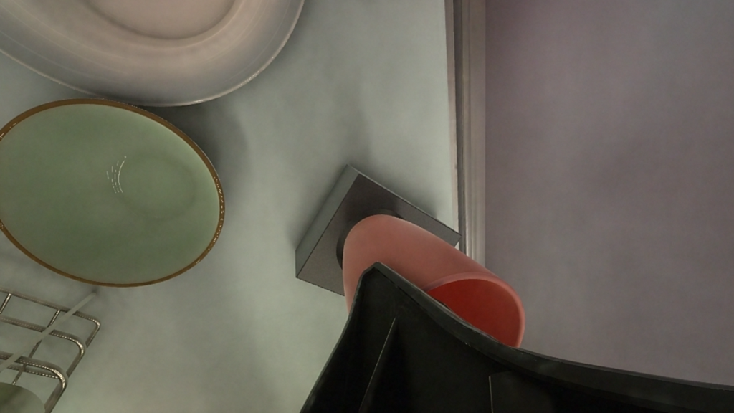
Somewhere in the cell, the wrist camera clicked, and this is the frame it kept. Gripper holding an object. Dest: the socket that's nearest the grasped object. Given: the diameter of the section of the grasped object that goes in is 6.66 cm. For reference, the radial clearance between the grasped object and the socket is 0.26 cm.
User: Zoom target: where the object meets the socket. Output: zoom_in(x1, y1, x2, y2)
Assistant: zoom_in(270, 140, 430, 300)
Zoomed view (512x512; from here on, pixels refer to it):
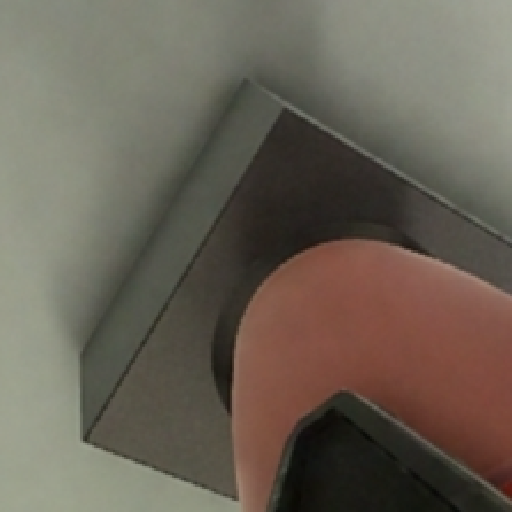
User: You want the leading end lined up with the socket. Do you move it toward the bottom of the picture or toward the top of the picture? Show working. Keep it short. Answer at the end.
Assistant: Leading end at (341, 338), socket at (339, 344)
Gap along the axis ≈ 20.8 mm
Pushed straight in, it lands at (318, 306)
Its miss has a component of 41.0 px toward the top of the picture
Scale that way ≈ 3.32 px/mm
Offset = 41.0 / 3.32 = 12.3 mm
Answer: down
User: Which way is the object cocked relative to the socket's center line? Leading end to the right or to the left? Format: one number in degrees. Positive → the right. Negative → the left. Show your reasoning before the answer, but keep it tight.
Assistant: Leading end at (341, 338)
30 mm back along its center line: (382, 399)
If it were straight, that would be at (382, 398)
The difference has a component of 0.1 px to the right
At about 4.4 px/mm, that's 0.1 / 4.4 = 0.0 mm
Its rear end leans asin(0.0 / 30) = 0° that way
Answer: 0
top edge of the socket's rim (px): (340, 221)
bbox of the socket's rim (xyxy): [211, 221, 457, 457]
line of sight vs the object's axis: 32°
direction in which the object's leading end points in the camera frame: [-0.26, -0.30, 0.92]
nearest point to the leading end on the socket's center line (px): (363, 380)
